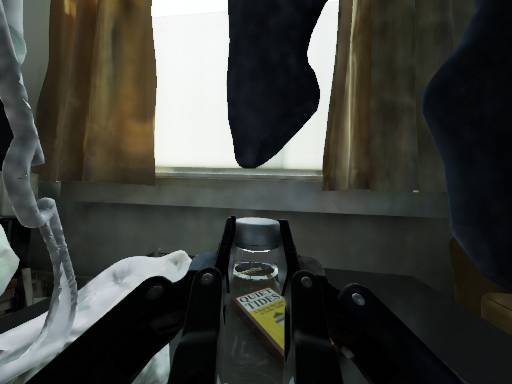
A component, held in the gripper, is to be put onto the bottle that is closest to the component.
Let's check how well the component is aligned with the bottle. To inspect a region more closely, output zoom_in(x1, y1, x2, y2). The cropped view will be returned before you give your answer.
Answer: zoom_in(210, 180, 310, 280)
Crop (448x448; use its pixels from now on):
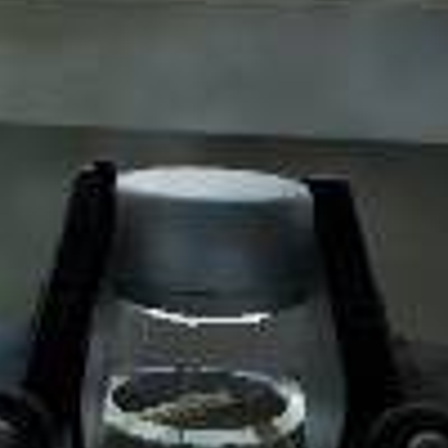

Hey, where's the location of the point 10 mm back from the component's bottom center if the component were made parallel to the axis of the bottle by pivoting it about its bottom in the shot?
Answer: (211, 211)

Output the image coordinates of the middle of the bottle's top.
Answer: (203, 296)

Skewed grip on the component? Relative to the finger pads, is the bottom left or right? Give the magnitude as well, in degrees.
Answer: 0.2° left

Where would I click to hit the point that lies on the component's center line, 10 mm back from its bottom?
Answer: (212, 211)

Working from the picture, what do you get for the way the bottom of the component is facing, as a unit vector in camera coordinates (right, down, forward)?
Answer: [-0.05, 1.00, -0.01]

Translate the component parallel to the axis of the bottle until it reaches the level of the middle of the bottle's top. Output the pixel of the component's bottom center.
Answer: (207, 297)

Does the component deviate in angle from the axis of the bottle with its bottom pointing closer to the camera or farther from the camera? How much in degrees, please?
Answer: 0.8° farther

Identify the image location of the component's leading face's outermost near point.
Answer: (207, 317)

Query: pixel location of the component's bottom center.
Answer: (208, 283)
